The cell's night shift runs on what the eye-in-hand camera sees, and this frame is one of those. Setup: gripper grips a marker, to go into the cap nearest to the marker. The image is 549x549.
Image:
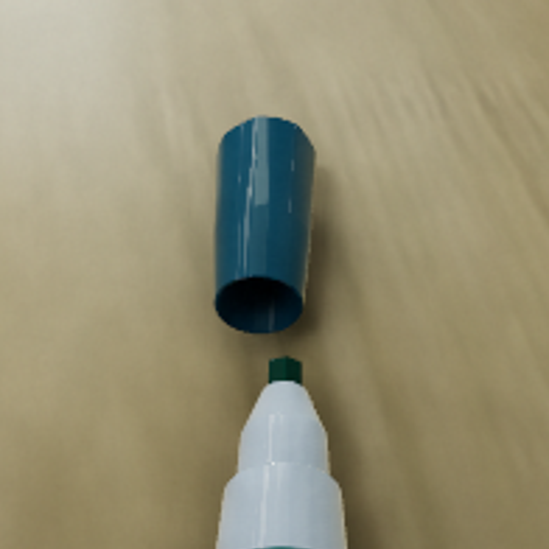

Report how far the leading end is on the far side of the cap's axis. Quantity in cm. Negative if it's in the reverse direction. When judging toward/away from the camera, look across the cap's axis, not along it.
0.0
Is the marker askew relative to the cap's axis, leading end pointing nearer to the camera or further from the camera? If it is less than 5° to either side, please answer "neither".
neither
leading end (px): (281, 357)
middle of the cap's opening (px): (259, 305)
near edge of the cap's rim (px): (259, 277)
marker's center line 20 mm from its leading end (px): (279, 470)
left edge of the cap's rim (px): (216, 304)
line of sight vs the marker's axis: 50°
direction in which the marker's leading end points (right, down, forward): [-0.02, -0.72, 0.69]
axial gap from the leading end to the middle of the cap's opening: 1.0 cm
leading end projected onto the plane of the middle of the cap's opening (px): (283, 305)
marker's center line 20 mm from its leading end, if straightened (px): (278, 473)
